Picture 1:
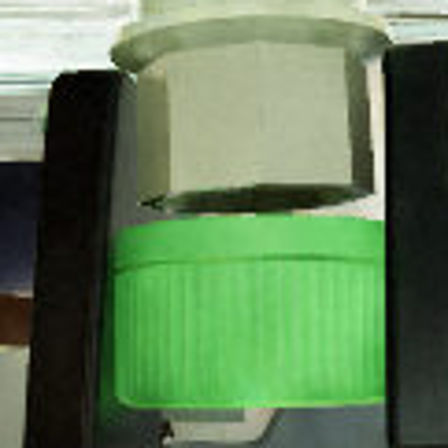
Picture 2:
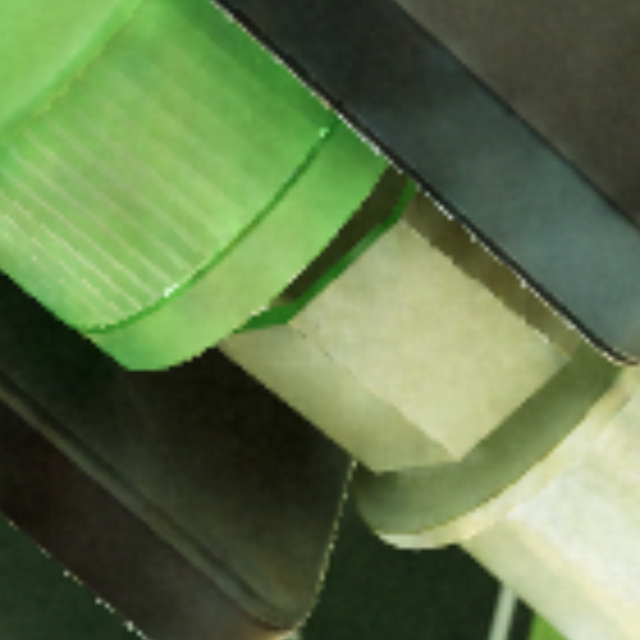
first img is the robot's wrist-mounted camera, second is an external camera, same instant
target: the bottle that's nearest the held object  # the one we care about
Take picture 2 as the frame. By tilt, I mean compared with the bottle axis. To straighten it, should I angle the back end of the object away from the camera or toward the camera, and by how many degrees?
Toward the camera, 3 degrees
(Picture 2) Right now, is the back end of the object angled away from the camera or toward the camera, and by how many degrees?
Away from the camera, 3 degrees
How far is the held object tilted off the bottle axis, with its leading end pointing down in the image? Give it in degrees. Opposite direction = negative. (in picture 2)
0
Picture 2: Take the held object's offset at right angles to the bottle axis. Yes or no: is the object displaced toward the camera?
Yes
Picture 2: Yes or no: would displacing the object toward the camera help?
No
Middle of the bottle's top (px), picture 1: [258, 200]
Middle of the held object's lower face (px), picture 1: [260, 236]
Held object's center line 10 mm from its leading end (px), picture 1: [262, 344]
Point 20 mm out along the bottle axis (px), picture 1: [270, 420]
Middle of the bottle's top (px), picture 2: [334, 178]
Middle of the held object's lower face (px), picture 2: [283, 170]
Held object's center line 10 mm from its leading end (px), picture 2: [139, 52]
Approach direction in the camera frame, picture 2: [0.76, 0.59, 0.27]
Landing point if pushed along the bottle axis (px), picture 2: [326, 205]
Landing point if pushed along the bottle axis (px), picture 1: [258, 203]
